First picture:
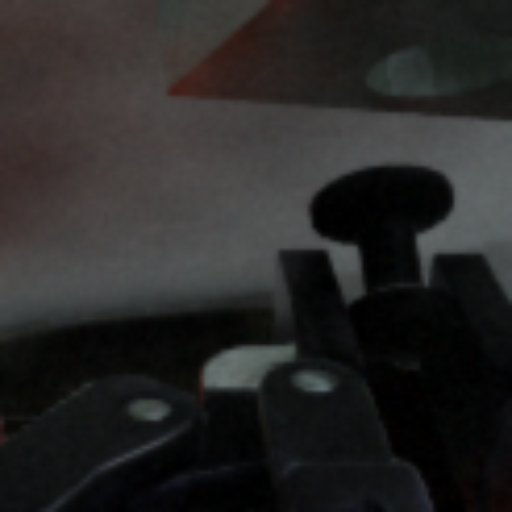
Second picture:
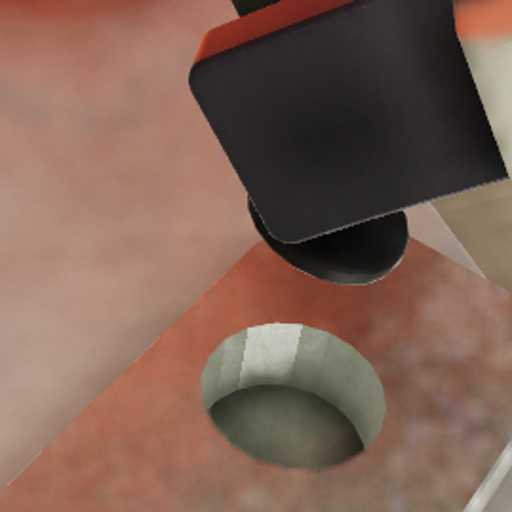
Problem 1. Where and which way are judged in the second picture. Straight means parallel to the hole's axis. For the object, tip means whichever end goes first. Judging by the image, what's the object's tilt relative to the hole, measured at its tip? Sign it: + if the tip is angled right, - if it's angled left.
-12°
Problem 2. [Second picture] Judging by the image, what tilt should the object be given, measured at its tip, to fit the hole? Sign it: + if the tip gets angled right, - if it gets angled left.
12°
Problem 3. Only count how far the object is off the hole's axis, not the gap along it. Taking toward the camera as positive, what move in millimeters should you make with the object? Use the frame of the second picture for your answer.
11.9 mm
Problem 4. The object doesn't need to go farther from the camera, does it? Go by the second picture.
No, it doesn't.
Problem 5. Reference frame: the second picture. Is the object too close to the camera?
No.
